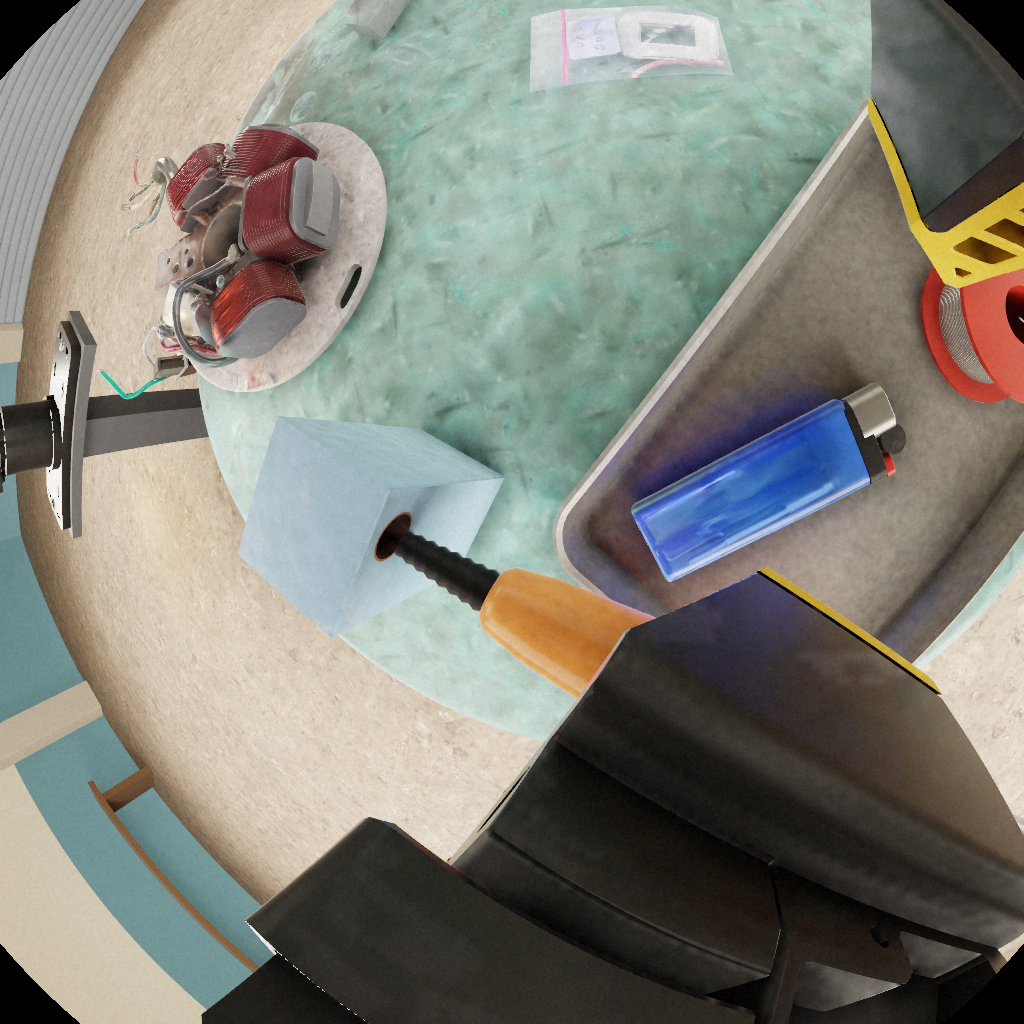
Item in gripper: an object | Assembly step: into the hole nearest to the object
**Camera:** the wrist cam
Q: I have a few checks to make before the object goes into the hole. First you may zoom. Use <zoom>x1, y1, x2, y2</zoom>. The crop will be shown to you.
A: <zoom>300, 480, 540, 720</zoom>
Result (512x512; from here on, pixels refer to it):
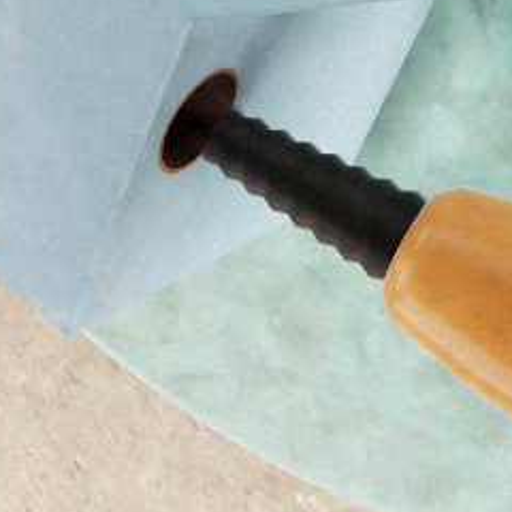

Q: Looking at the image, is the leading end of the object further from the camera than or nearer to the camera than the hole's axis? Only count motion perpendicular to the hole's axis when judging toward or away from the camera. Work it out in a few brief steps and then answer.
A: Leading end at (218, 133), hole at (199, 121)
Gap along the axis ≈ 1.1 mm
Pushed straight in, it lands at (210, 128)
Its miss has a component of 12.8 px further from the camera
Scale that way ≈ 3.79 px/mm
Offset = 12.8 / 3.79 = 3.4 mm
Final answer: further

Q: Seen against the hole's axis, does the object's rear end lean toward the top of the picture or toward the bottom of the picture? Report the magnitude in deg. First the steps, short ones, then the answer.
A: Leading end at (218, 133)
20 mm back along its center line: (381, 227)
If it were straight, that would be at (375, 237)
The difference has a component of 11.7 px toward the top of the picture
At about 10.03 px/mm, that's 11.7 / 10.03 = 1.2 mm
Its rear end leans asin(1.2 / 20) = 3° that way, so its leading end points toward the bottom of the picture
Final answer: up, 3°

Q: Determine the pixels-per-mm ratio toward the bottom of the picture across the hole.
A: 9.8

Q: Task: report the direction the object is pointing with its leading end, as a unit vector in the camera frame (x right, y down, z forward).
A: [-0.87, -0.45, 0.20]
